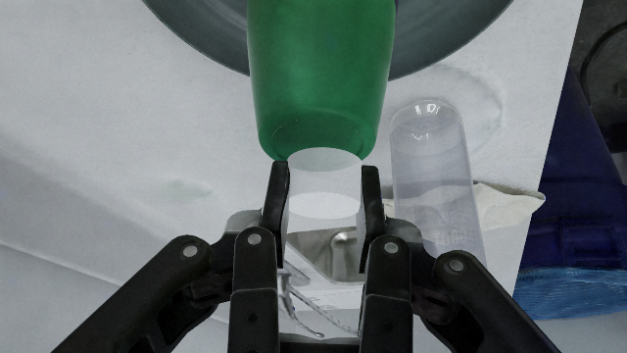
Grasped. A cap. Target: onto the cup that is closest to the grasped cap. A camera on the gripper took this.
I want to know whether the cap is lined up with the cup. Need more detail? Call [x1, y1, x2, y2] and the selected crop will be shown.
[240, 0, 480, 240]
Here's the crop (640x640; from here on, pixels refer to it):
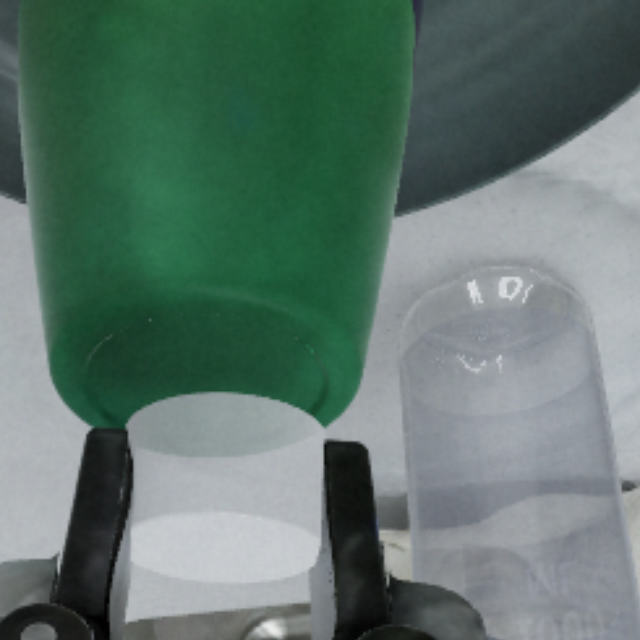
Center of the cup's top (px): (204, 383)
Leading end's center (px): (225, 438)
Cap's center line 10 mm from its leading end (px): (222, 501)
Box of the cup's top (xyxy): [47, 286, 363, 458]
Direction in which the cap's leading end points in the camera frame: [0.05, -0.92, 0.39]
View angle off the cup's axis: 57°
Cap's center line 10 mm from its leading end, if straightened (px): (224, 499)
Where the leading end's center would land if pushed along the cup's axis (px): (227, 340)

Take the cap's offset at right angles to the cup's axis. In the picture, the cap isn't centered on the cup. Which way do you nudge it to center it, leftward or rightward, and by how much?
Leftward, 3 mm

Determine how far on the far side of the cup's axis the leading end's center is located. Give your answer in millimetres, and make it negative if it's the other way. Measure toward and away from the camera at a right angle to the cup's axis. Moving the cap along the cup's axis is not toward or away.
-12

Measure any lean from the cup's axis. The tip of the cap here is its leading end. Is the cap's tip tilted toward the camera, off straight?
Yes.

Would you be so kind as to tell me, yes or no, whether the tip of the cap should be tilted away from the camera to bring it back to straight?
Yes

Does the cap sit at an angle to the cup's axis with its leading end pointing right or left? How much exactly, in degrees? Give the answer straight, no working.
1° right
